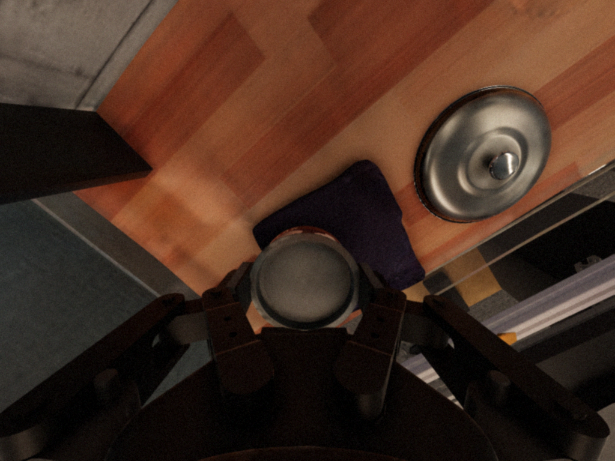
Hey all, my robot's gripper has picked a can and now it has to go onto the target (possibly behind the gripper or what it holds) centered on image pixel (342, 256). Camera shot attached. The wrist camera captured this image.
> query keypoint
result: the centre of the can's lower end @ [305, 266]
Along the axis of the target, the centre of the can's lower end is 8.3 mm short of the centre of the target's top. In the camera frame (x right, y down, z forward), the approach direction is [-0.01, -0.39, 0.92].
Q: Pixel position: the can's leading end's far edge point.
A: [311, 303]

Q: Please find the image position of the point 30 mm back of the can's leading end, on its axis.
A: [304, 286]

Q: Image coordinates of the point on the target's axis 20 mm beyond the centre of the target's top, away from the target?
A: [346, 270]

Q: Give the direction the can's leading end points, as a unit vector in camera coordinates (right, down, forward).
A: [0.00, -0.25, 0.97]

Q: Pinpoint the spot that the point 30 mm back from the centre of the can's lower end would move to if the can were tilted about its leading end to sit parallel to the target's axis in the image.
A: [305, 292]

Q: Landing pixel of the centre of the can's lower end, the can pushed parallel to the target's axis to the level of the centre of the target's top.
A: [305, 260]

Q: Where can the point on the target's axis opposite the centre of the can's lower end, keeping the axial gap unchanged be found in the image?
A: [343, 261]

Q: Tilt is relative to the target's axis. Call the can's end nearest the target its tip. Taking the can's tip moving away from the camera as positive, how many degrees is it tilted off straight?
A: 8°

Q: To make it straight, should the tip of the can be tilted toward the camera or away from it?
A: The tip should be tilted 8° toward the camera.
